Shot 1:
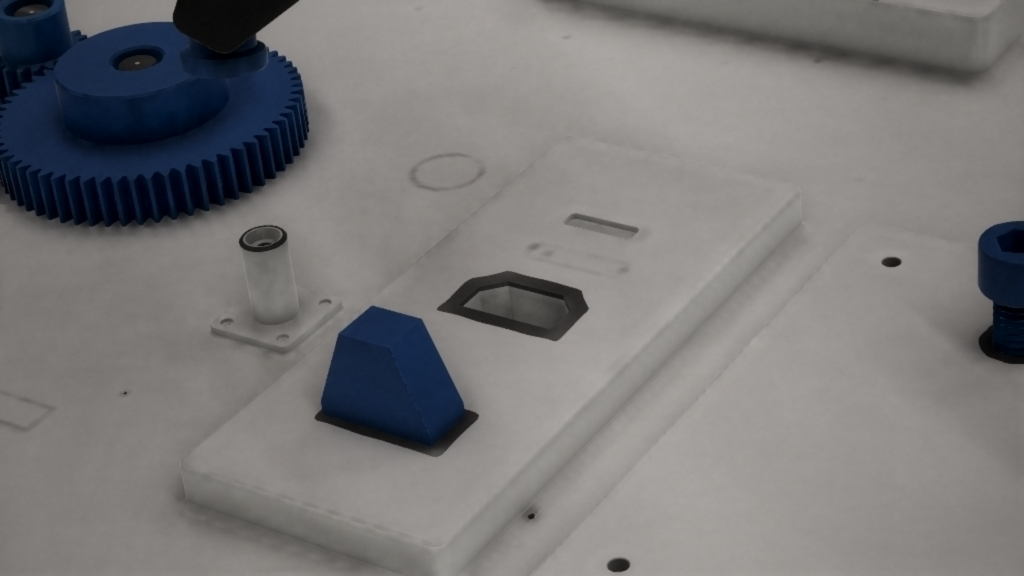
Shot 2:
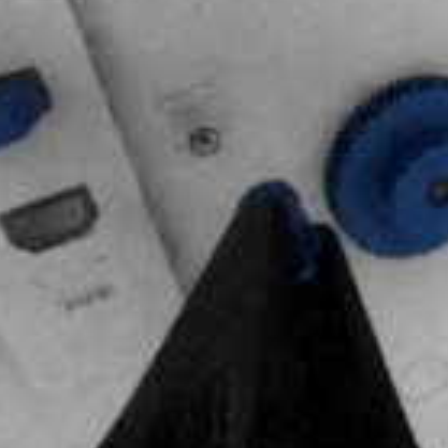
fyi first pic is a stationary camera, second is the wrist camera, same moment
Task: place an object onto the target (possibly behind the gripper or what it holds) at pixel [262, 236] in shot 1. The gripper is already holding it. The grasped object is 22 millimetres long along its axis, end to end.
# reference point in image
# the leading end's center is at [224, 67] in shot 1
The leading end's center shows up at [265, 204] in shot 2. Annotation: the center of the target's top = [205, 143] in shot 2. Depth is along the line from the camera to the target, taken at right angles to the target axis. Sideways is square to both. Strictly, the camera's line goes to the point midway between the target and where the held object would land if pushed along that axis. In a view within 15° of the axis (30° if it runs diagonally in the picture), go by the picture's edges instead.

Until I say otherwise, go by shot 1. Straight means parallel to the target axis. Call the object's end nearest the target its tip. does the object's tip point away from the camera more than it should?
no
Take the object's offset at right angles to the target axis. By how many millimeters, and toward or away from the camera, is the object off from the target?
7.8 mm away from the camera.
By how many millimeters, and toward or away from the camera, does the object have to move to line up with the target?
7.8 mm toward the camera.
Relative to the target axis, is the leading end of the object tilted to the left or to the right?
Left
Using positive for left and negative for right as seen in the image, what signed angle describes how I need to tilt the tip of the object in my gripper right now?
-6°
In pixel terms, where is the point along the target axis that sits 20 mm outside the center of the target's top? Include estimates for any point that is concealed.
[244, 134]
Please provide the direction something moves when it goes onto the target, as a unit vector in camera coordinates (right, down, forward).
[0.10, 0.85, 0.52]
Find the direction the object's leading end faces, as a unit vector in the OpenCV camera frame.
[0.03, 0.93, 0.36]
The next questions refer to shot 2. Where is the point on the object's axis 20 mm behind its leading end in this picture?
[303, 266]
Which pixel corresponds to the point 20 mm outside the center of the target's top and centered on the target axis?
[224, 177]
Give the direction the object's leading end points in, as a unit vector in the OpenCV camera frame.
[-0.38, -0.50, 0.77]
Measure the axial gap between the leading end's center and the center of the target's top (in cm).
2.92 cm
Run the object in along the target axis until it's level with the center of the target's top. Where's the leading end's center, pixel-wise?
[232, 150]
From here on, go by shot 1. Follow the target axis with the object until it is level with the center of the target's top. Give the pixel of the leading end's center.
[252, 216]
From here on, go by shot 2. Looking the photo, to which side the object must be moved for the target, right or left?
Left
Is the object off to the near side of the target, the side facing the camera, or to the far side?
far
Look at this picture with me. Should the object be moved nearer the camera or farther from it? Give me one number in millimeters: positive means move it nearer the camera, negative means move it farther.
+6.0 mm
